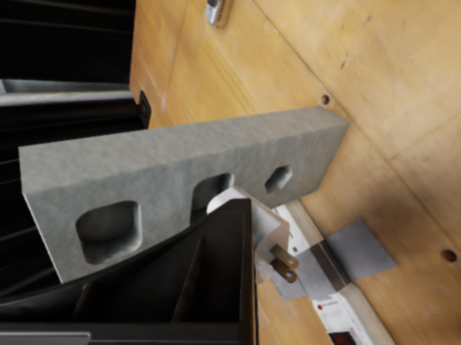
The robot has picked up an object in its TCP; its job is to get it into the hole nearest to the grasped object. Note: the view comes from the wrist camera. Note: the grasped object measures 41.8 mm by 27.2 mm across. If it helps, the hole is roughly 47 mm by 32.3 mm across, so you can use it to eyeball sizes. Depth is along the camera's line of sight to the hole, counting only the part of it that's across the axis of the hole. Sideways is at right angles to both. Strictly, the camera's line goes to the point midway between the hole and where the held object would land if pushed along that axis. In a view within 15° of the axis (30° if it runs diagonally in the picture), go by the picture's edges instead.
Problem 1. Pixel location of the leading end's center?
(226, 214)

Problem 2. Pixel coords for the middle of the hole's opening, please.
(211, 201)

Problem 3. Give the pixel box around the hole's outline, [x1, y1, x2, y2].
[189, 172, 234, 227]

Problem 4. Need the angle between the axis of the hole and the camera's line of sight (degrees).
54.9

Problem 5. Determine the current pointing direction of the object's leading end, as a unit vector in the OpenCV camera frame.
[-0.64, -0.43, 0.64]

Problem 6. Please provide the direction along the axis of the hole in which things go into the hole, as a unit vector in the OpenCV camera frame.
[-0.55, -0.58, 0.61]

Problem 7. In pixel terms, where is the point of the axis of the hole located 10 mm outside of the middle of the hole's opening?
(219, 211)

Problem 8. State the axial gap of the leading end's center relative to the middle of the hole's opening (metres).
0.016

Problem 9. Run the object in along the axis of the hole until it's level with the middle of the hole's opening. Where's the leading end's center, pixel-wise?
(213, 199)

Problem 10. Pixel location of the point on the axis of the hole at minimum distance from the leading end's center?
(224, 217)

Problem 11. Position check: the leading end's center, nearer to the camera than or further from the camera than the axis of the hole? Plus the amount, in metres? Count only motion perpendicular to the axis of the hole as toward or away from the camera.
0.001 m nearer

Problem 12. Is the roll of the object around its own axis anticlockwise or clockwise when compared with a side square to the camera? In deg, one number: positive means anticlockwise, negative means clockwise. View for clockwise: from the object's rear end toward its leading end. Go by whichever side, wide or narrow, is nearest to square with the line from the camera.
-26.4

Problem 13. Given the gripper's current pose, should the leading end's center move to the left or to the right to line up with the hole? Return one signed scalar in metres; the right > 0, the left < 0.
-0.002

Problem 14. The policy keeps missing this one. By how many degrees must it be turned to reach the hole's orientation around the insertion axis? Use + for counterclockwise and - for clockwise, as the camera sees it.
-12.7°

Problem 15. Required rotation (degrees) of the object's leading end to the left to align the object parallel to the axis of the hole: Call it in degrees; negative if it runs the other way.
-9.2
